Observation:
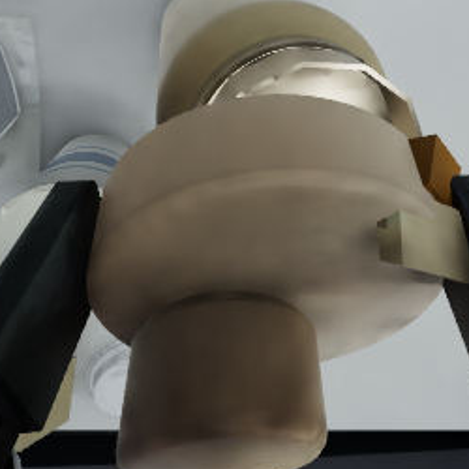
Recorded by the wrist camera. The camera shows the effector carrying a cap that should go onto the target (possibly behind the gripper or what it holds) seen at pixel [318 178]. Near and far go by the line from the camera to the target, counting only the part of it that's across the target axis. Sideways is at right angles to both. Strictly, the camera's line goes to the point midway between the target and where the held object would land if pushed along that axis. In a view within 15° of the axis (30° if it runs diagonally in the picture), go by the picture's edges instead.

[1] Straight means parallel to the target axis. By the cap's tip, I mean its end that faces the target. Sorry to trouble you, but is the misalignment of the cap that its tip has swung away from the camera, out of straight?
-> No

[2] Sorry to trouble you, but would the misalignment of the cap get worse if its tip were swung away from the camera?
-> No

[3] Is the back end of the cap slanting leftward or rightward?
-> It slants leftward.

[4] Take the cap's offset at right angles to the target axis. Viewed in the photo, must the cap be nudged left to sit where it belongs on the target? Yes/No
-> No

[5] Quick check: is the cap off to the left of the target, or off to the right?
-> It's off to the left.

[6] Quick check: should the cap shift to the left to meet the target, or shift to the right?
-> It should shift to the right.
